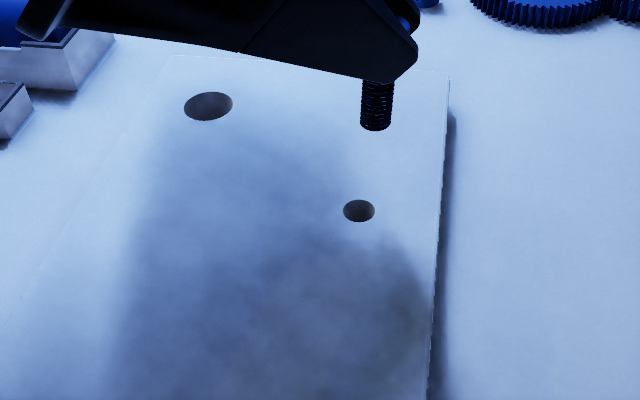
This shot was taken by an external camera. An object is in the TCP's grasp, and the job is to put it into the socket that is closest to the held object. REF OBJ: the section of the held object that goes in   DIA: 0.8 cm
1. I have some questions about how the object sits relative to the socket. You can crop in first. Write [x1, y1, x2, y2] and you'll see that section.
[270, 10, 490, 230]
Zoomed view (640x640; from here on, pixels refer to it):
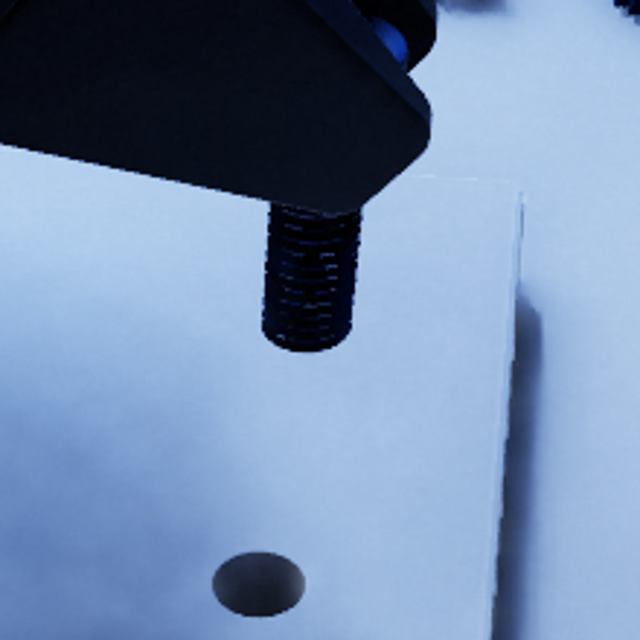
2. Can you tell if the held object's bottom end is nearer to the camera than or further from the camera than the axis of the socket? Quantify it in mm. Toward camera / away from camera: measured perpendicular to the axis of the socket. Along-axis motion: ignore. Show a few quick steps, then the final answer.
Bottom at [306, 327], socket at [259, 583]
Gap along the axis ≈ 28.3 mm
Pushed straight in, it lands at [301, 555]
Its miss has a component of 28.5 px further from the camera
Scale that way ≈ 7.06 px/mm
Offset = 28.5 / 7.06 = 4.0 mm
Answer: 4.0 mm further
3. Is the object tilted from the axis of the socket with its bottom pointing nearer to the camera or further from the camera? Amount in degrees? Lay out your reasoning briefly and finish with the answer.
If it were straight, the object would be seen about 53° from end-on
It's seen about 53° from end-on
Its back end leans 53 - 53 = 0°
Answer: 0°
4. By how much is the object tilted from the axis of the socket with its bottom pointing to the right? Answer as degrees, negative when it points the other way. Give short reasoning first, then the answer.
Bottom at [306, 327]
10 mm back along its center line: [313, 234]
If it were straight, that would be at [308, 234]
The difference has a component of 5.7 px to the right
At about 11.65 px/mm, that's 5.7 / 11.65 = 0.5 mm
Its back end leans asin(0.5 / 10) = 3° that way, so its bottom points to the left
Answer: -3
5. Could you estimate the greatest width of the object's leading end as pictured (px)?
91
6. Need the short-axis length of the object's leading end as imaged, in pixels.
54
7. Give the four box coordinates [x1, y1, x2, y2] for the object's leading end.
[261, 301, 351, 355]
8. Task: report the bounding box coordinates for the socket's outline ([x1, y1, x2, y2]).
[213, 551, 304, 616]
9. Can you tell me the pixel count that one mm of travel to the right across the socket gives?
10.2
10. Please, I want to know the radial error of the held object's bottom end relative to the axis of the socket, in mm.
5.8
